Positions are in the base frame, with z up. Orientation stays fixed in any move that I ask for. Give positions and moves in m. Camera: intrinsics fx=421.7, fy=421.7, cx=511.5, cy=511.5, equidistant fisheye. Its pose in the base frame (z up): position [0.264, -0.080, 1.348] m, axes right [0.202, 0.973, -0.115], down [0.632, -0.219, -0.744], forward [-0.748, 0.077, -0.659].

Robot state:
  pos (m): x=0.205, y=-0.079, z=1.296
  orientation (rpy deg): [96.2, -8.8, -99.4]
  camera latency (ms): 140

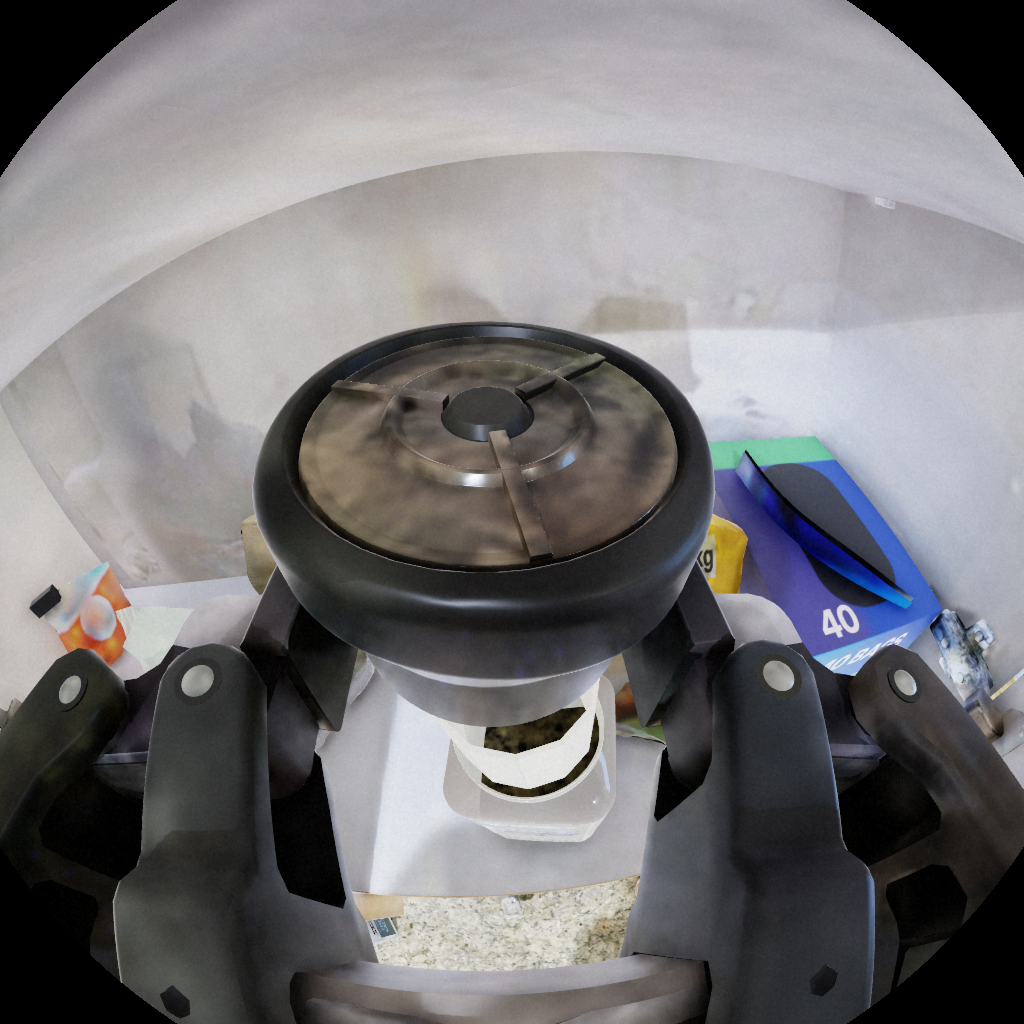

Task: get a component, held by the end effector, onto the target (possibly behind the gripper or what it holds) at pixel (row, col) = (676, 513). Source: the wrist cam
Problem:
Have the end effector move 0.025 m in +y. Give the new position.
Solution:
x=0.205, y=-0.054, z=1.296

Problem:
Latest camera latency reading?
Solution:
140 ms

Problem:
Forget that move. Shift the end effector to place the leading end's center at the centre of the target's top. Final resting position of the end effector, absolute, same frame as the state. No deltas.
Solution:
x=0.205, y=-0.079, z=1.263
